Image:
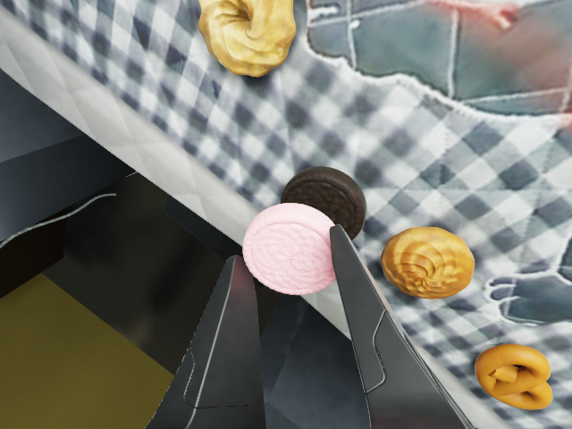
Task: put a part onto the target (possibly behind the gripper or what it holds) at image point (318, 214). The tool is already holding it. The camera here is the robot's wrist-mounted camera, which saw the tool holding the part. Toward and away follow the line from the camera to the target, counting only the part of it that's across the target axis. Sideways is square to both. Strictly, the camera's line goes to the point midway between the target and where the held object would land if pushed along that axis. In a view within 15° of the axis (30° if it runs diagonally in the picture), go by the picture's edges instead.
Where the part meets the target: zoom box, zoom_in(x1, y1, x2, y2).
zoom_in(210, 120, 380, 290)
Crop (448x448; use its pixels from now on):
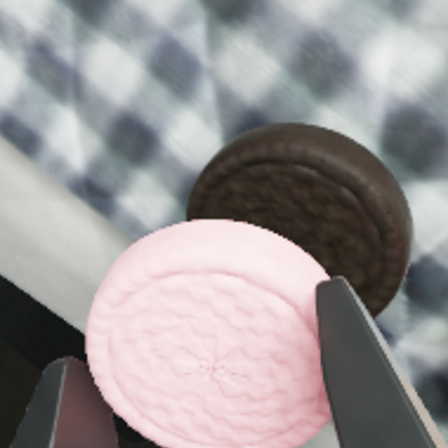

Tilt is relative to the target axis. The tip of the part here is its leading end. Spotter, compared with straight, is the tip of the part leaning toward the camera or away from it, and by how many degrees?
Away from the camera, 7.0°

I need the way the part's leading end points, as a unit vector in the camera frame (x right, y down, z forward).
[0.18, -0.49, 0.85]

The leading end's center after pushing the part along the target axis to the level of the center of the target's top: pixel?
(271, 246)

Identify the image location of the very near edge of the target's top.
(339, 161)

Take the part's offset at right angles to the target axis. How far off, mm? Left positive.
2.9 mm

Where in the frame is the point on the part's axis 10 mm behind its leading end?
(212, 368)

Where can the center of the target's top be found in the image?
(287, 250)

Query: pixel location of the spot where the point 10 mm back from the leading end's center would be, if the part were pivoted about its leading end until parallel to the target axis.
(198, 368)

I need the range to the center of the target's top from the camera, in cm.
14.1 cm

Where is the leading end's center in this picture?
(222, 328)
